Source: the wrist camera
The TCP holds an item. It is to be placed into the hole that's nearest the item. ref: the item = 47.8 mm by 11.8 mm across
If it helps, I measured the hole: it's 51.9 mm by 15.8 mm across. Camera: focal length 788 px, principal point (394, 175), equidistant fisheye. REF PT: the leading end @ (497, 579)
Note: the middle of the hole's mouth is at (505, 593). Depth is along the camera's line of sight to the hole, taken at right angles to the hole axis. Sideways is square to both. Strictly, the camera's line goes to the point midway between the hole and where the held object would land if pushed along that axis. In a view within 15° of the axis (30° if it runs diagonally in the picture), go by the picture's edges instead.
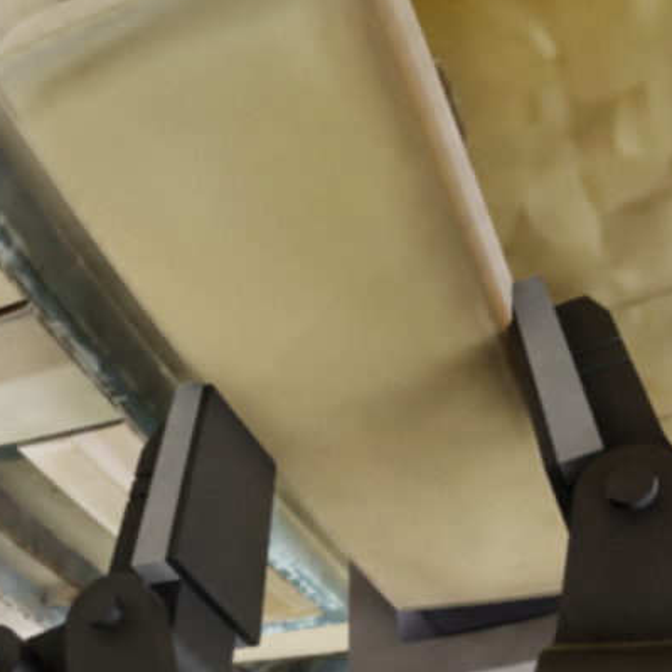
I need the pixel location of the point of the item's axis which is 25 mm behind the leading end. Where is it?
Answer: (468, 532)
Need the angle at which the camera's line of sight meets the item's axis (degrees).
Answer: 27
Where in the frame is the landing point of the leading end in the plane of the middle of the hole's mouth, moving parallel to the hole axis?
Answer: (501, 584)
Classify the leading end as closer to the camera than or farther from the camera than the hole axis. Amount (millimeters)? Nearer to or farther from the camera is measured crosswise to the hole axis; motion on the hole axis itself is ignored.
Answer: 2.5 mm farther
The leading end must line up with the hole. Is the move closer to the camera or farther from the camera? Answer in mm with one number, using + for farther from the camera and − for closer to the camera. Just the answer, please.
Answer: -2.5
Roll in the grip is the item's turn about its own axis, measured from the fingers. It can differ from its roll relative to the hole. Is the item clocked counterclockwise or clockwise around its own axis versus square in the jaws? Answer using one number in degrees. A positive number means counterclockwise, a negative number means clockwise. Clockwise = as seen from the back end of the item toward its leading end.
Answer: -9
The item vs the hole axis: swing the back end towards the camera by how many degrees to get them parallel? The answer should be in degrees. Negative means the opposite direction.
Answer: -1
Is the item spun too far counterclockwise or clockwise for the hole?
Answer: Clockwise
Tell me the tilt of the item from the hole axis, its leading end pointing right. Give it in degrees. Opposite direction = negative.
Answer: -1
